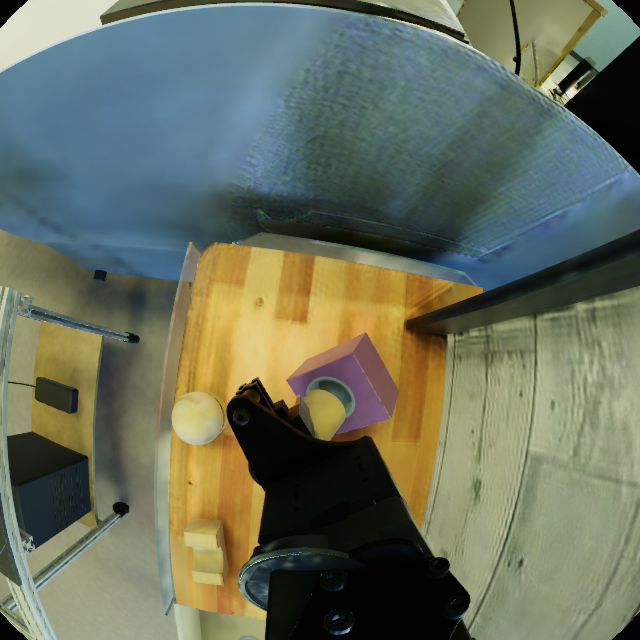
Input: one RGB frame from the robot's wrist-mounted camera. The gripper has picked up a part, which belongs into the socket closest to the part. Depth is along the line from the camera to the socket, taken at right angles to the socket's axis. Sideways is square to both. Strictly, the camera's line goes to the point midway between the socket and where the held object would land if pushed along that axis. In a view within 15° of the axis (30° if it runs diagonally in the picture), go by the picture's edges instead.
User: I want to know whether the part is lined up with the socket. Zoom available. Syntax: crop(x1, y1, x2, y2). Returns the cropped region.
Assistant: crop(270, 340, 370, 440)
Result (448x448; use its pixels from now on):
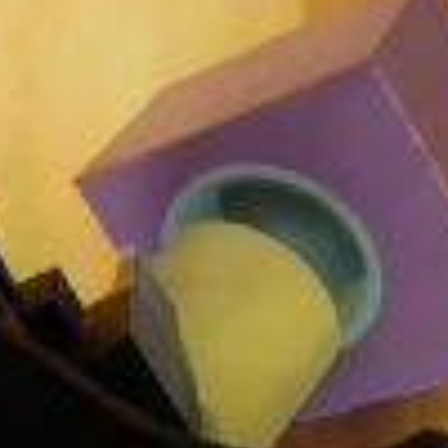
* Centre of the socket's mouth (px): (269, 265)
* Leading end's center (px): (247, 304)
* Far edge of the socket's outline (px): (228, 329)
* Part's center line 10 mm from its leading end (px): (212, 347)
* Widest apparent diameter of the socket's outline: 204 px
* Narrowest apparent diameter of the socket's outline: 158 px
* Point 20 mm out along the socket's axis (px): (217, 344)
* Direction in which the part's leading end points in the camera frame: [0.49, -0.38, 0.78]
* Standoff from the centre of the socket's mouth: 7 mm
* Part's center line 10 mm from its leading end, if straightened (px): (221, 344)
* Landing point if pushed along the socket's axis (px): (265, 277)

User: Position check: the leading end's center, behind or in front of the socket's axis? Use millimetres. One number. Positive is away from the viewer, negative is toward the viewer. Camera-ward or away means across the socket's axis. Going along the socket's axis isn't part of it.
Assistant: 2

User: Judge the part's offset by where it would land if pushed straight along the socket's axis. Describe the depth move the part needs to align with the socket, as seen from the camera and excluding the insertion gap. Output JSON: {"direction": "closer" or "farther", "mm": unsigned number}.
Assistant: {"direction": "closer", "mm": 2}

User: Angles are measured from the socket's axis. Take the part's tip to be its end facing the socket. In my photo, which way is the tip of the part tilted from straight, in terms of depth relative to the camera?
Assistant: Toward the camera

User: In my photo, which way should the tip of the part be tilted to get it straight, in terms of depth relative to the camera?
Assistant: Away from the camera
